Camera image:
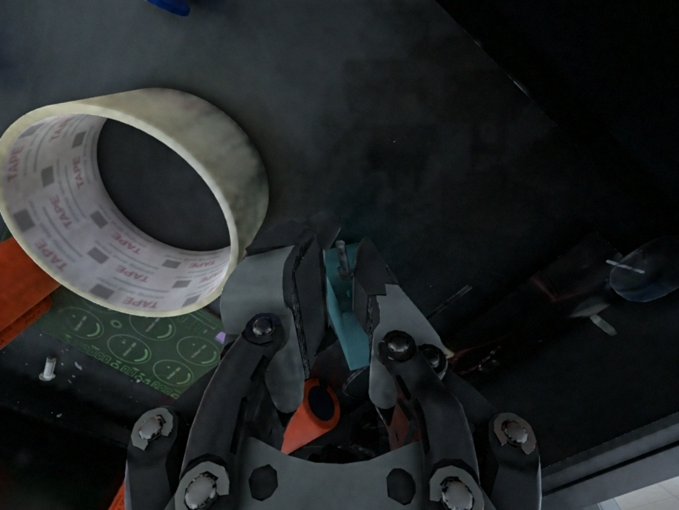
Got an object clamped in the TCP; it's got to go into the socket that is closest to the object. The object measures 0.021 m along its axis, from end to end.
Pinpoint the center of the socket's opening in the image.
(357, 293)
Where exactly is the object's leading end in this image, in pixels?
(346, 274)
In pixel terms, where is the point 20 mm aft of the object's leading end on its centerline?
(340, 245)
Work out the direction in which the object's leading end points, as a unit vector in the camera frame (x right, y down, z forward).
[0.13, 0.61, 0.78]
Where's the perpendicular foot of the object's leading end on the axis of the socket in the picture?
(355, 280)
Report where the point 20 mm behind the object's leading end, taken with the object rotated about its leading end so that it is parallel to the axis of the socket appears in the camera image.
(341, 233)
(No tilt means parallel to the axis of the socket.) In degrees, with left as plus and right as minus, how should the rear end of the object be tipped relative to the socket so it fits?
-2°
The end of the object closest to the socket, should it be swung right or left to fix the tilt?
It should be swung left.
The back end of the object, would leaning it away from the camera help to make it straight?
Yes
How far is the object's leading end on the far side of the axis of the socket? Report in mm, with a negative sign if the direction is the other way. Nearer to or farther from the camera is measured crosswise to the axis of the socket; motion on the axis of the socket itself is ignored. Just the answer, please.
4.7
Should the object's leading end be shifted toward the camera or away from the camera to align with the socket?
Toward
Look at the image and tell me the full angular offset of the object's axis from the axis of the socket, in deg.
20°
